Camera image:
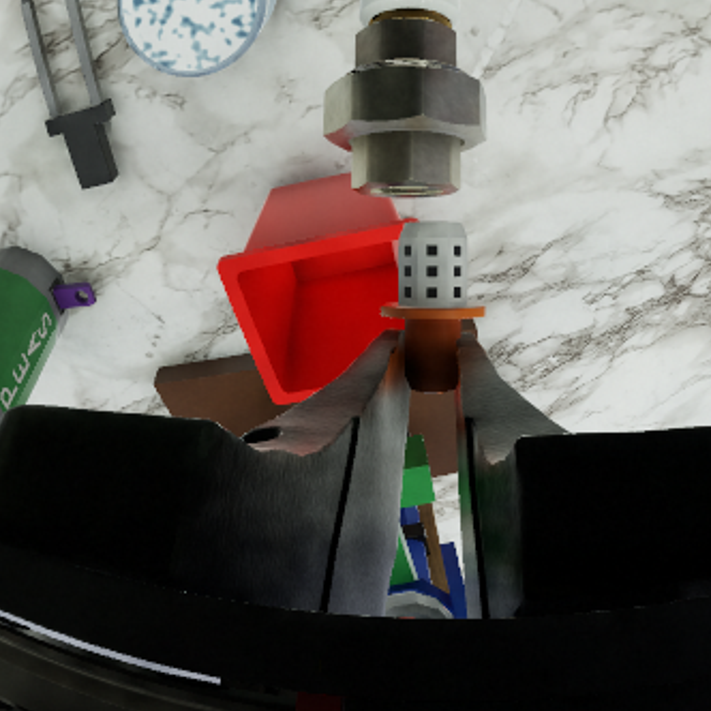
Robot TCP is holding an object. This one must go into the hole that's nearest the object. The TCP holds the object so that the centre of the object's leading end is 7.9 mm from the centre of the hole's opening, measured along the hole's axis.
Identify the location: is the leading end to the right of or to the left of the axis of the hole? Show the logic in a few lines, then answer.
Leading end at x=433, y=223, hole at x=406, y=192
Gap along the axis ≈ 7.9 mm
Pushed straight in, it lands at x=433, y=192
Its miss has a component of 26.8 px to the right
Scale that way ≈ 3.96 px/mm
Offset = 26.8 / 3.96 = 6.8 mm
=> Right

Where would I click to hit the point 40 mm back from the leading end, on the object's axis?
x=433, y=380

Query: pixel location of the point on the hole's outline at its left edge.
x=369, y=192

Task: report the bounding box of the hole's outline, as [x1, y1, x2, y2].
[369, 187, 444, 196]

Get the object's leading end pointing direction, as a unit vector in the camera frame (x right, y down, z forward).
[0.00, -1.00, 0.03]

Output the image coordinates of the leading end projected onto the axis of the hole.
x=406, y=223
